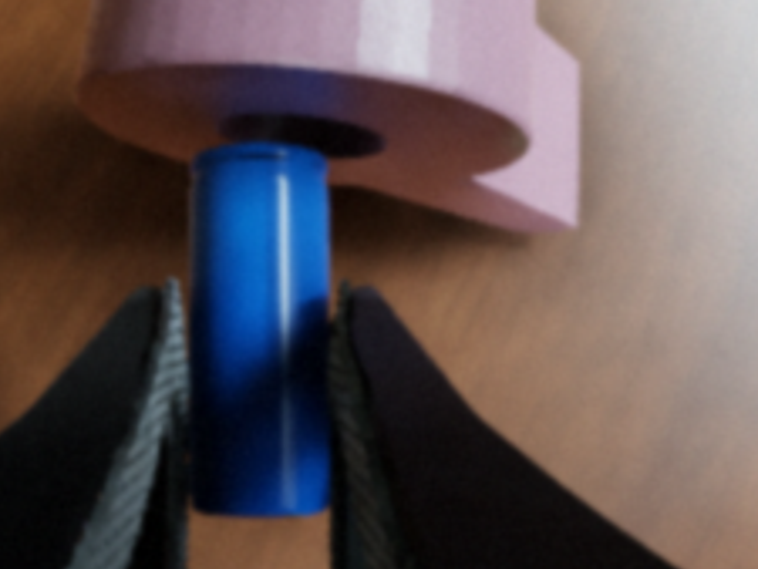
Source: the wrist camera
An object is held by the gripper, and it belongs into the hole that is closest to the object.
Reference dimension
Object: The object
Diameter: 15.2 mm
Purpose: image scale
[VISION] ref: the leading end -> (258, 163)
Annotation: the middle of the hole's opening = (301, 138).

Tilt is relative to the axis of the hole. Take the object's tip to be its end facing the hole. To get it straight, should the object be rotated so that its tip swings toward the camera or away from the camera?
Toward the camera
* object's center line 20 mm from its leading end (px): (259, 343)
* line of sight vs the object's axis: 73°
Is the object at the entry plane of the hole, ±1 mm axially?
no
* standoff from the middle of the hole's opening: 4 mm
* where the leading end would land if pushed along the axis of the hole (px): (262, 128)
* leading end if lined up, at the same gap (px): (297, 172)
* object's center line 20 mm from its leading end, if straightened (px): (236, 343)
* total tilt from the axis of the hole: 8°
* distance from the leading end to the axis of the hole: 5 mm
